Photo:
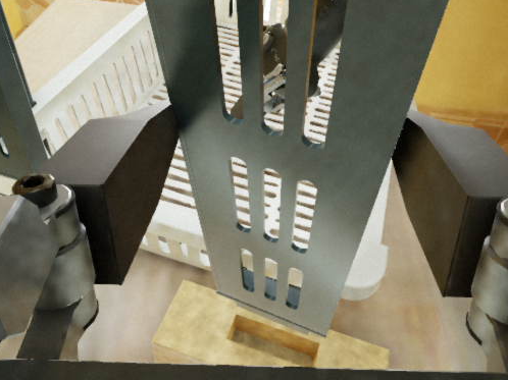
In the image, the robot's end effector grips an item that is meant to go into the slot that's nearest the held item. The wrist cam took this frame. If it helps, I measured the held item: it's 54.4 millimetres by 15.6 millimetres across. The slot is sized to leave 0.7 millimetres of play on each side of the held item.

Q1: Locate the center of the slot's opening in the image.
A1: (273,341)
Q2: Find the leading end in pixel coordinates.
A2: (275,311)
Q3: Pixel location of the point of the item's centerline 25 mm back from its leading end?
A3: (275,294)
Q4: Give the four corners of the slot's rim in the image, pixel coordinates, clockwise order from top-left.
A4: (236,314), (320,343), (313,370), (226,339)
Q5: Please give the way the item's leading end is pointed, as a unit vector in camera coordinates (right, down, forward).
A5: [-0.01, 0.63, 0.78]
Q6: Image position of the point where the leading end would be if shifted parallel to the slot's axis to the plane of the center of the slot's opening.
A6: (264,363)
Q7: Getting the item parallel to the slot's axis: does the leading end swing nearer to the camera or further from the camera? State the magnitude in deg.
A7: 11 degrees nearer
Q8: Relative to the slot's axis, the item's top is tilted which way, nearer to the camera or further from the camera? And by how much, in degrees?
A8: 11 degrees nearer
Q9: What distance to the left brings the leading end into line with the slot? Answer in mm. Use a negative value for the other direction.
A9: -2.5
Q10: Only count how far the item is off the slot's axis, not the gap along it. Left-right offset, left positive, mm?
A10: 2.5 mm
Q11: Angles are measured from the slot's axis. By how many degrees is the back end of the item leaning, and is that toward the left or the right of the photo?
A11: 3°, toward the left.
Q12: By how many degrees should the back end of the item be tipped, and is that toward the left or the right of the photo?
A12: 3°, toward the right.
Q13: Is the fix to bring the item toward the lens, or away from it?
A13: Away from the lens, 14.2 mm.
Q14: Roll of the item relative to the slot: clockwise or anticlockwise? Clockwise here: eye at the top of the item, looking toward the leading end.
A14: Clockwise
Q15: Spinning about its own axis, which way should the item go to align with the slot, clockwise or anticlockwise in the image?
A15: It should go anticlockwise.
